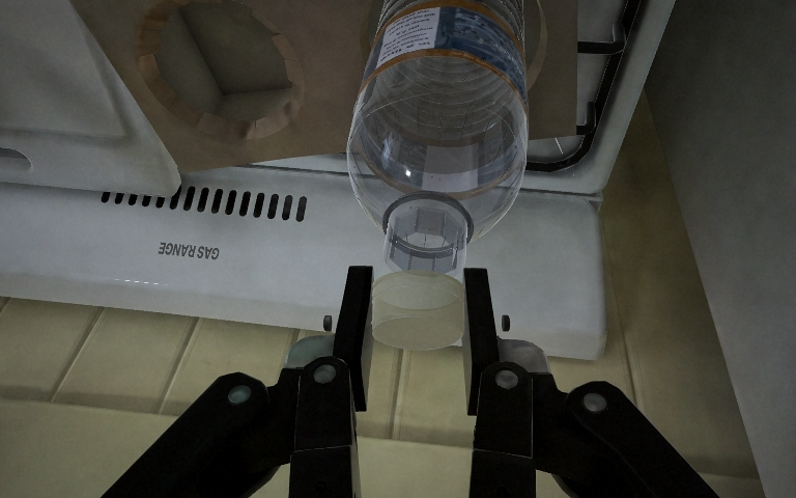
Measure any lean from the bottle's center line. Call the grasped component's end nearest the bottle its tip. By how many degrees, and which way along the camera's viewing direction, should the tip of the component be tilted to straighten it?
12° away from the camera
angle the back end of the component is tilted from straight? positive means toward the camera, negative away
-12°
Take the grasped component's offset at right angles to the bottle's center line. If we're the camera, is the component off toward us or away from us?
away from us
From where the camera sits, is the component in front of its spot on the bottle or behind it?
behind
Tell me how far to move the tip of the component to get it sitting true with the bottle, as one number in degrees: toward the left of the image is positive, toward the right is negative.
-5°
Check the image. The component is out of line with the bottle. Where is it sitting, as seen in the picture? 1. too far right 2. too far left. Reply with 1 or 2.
2
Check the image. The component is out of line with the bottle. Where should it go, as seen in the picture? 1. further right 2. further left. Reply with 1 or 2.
1
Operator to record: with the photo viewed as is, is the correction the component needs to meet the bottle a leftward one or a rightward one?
Rightward
